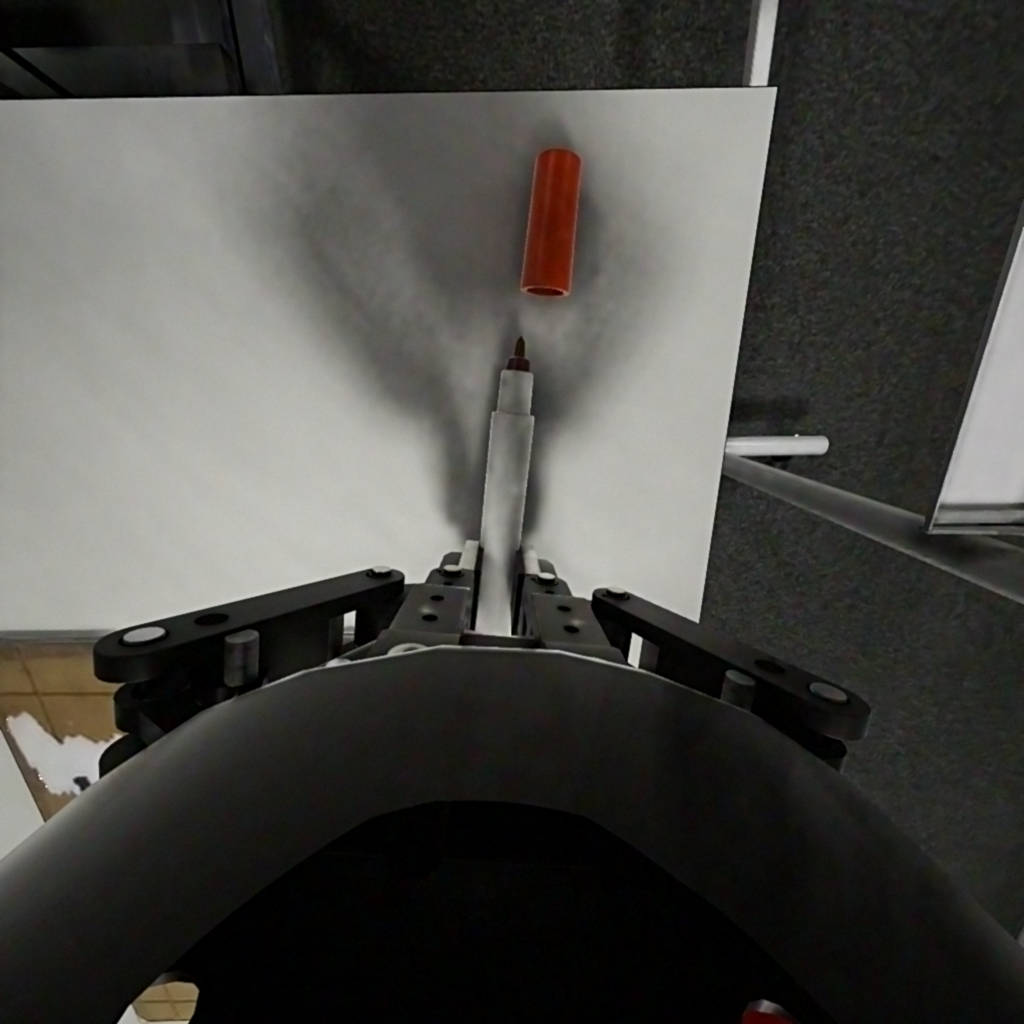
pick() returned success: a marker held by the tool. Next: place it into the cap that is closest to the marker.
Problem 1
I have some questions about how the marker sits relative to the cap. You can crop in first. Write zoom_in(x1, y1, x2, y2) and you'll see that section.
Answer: zoom_in(410, 210, 620, 420)
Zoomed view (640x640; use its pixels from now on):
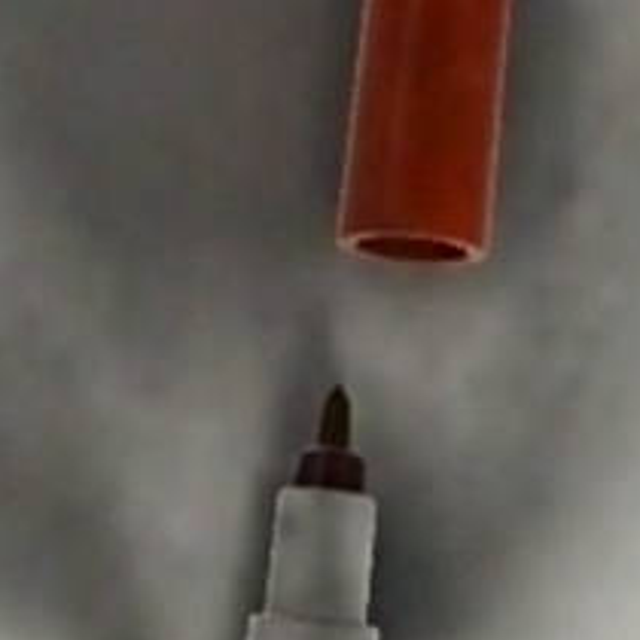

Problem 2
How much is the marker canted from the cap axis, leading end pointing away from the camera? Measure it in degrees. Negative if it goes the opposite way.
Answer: 5

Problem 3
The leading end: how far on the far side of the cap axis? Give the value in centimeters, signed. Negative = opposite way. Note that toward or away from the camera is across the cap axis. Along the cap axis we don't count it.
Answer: -0.2
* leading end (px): [339, 382]
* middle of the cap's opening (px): [411, 249]
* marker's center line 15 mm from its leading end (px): [325, 522]
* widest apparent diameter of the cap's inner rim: 109 px
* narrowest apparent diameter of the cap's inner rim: 23 px
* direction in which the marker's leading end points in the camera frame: [0.10, -0.97, -0.21]

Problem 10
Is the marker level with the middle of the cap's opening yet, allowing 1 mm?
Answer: no
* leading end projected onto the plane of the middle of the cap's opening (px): [352, 240]
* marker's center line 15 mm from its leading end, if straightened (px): [326, 523]
